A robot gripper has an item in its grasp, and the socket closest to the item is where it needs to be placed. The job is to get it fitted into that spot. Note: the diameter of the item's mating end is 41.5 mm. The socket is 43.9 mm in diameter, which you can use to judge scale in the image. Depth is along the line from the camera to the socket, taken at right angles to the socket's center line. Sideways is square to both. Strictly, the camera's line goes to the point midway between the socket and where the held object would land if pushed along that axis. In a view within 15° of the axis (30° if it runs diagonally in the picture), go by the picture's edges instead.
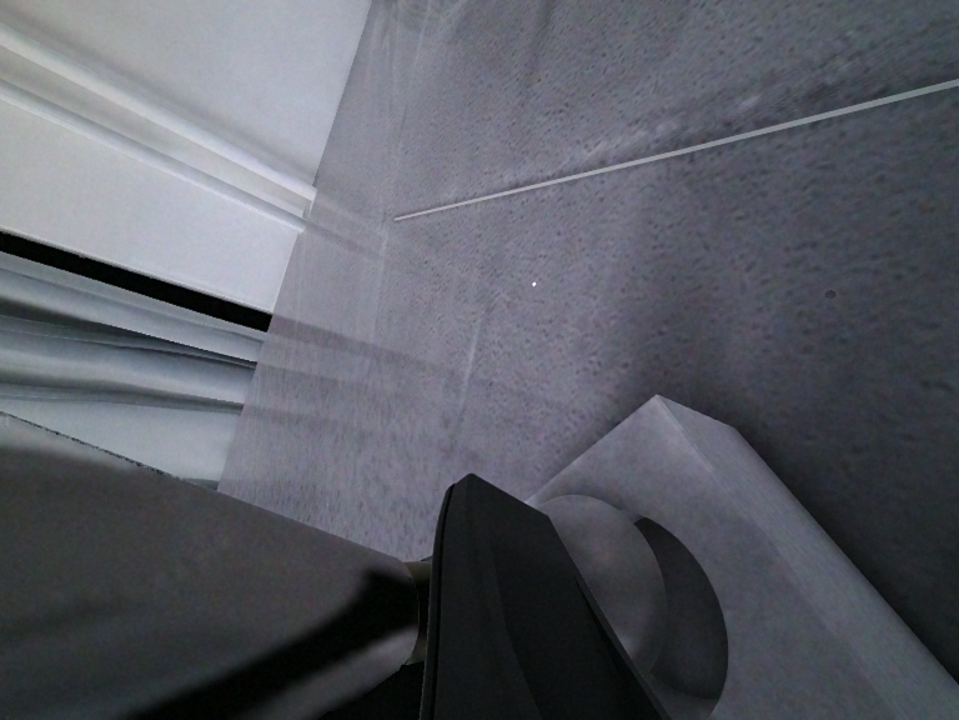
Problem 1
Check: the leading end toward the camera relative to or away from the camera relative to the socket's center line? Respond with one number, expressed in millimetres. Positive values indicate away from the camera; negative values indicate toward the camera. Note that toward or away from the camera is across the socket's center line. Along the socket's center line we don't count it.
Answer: 7.2

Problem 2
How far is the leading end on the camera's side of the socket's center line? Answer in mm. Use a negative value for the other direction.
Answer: -7.2

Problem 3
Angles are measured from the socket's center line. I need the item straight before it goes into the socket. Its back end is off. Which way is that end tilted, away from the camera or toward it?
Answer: Toward the camera.

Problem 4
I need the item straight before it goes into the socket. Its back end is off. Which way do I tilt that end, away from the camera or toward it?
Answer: Away from the camera.
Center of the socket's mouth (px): (620, 613)
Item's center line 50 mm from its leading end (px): (415, 609)
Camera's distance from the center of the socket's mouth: 11.7 cm
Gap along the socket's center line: 3.3 mm
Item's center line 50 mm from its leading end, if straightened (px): (399, 614)
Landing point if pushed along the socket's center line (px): (585, 585)
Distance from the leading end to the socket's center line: 9.9 mm
